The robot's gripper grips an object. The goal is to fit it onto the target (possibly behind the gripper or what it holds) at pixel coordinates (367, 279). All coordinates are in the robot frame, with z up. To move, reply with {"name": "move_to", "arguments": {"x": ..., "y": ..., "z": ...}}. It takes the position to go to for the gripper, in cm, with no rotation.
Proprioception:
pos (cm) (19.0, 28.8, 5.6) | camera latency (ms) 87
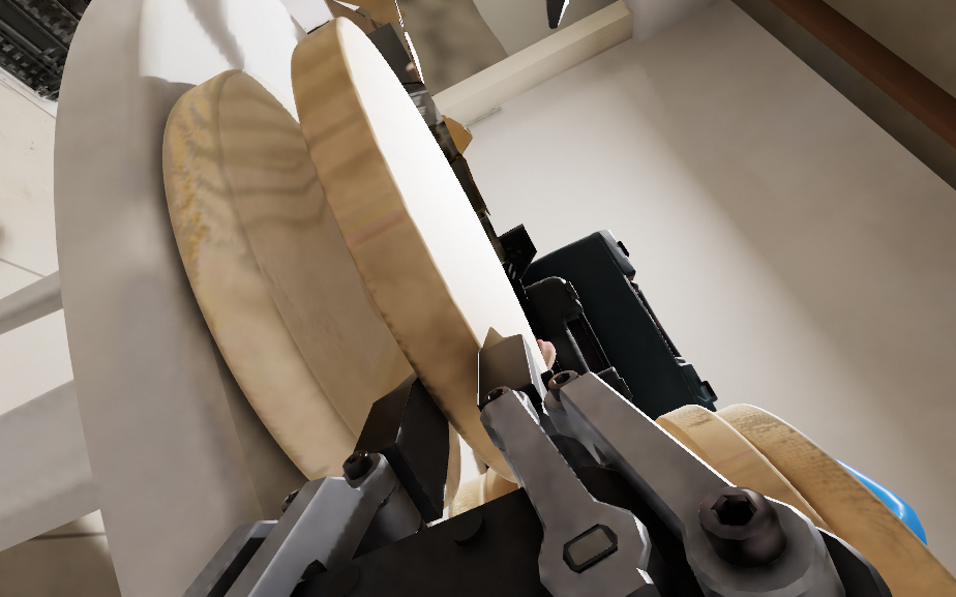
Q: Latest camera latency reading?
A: 87 ms
